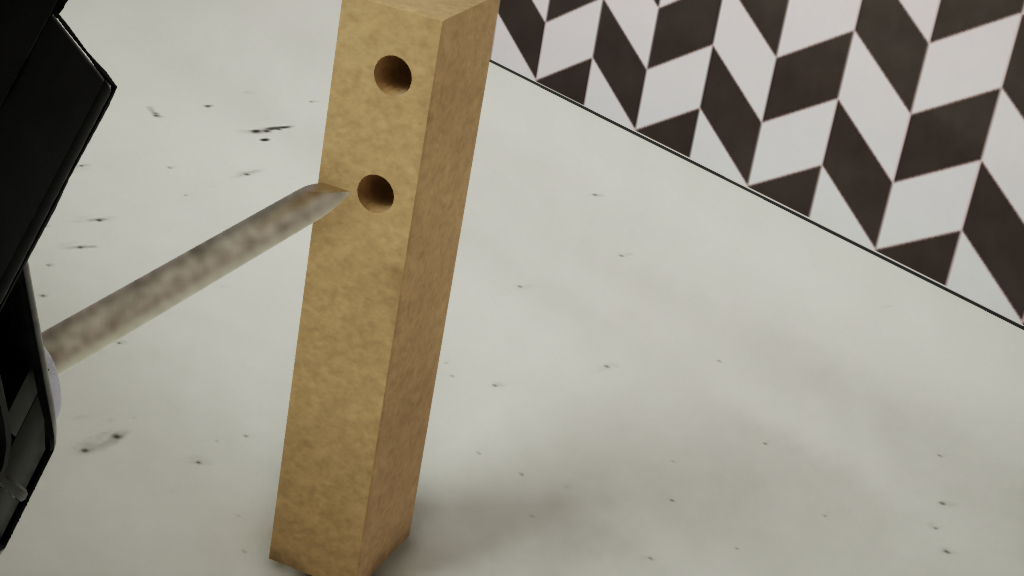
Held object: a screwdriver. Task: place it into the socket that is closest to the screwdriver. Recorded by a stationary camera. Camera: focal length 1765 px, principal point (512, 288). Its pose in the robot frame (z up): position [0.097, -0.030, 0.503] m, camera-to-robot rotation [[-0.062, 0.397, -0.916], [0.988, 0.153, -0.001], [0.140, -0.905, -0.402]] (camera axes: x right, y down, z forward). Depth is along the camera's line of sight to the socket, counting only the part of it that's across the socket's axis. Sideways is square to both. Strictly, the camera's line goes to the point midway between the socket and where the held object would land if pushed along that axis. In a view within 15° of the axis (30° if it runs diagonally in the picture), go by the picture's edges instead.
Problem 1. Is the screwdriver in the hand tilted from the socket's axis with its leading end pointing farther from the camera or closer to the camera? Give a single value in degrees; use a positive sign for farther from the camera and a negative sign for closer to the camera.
0

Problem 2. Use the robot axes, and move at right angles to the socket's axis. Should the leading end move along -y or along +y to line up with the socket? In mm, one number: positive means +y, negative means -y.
0.2

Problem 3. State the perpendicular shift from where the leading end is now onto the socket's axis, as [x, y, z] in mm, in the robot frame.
[0.1, 0.2, -4.6]

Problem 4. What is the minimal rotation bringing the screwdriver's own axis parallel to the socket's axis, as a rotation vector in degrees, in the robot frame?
[0, 0, 0]

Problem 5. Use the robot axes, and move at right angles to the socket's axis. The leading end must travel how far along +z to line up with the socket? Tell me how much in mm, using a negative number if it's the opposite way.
-4.6

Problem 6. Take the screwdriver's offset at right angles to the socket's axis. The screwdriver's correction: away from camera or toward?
Away from the camera.

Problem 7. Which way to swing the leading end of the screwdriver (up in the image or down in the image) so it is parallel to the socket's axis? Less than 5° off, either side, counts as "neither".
neither

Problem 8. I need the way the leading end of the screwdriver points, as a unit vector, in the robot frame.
[-0.95, 0.33, -0.01]

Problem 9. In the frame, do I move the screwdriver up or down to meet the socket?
down

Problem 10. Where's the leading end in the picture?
(335, 188)

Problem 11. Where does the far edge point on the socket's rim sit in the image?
(360, 203)

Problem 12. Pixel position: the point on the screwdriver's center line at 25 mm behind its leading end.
(241, 243)

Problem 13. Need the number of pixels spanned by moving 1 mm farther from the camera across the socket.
5.9

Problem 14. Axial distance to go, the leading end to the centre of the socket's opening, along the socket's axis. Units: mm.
13.0 mm

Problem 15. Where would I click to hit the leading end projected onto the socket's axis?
(333, 220)

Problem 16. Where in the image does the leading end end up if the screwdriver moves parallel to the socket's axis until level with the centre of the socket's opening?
(377, 163)

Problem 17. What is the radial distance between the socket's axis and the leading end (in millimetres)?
4.6
